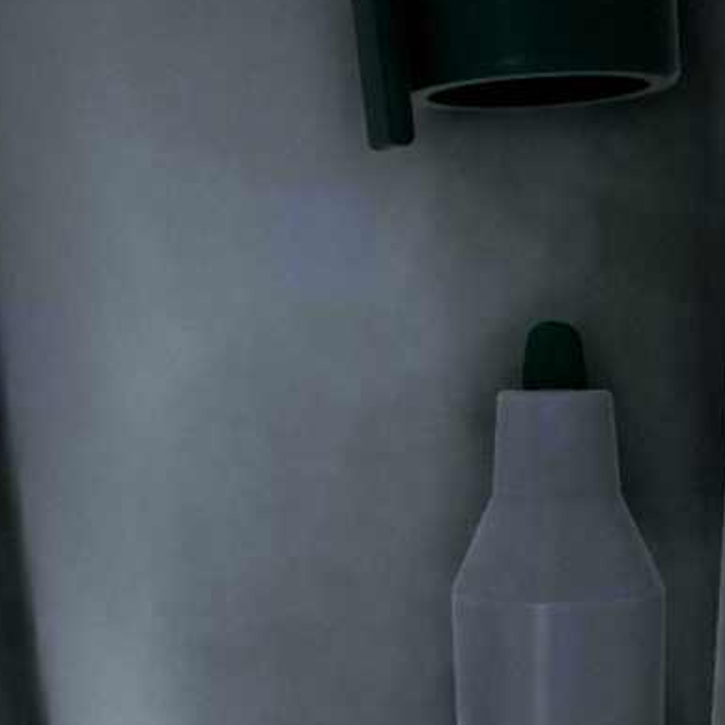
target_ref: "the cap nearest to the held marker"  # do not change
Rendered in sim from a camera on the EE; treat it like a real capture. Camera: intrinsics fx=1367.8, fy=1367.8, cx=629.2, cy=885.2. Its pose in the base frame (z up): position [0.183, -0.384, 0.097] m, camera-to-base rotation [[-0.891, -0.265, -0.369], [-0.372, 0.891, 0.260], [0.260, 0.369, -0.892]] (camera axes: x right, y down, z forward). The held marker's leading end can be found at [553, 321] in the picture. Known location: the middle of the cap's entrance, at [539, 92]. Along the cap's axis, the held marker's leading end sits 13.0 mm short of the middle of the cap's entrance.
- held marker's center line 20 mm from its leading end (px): [559, 650]
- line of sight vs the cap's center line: 84°
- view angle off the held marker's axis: 86°
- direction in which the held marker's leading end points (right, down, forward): [0.00, -0.95, -0.32]
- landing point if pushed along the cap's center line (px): [534, 75]

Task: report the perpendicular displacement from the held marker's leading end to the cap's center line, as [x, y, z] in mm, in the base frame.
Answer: [-1.6, -0.9, -7.5]

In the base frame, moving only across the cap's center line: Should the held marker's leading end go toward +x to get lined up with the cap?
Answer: no

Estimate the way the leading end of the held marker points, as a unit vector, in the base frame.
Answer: [0.37, -0.93, -0.06]

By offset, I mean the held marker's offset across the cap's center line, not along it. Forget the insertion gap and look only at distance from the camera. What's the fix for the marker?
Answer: Move it away from the camera.

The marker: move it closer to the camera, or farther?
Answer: Farther

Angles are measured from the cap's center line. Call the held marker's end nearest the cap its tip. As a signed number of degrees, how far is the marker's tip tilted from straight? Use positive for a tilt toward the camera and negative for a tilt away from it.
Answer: -5°

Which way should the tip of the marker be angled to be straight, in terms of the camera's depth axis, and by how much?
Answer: Toward the camera, 5°

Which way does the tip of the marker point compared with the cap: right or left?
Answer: Right
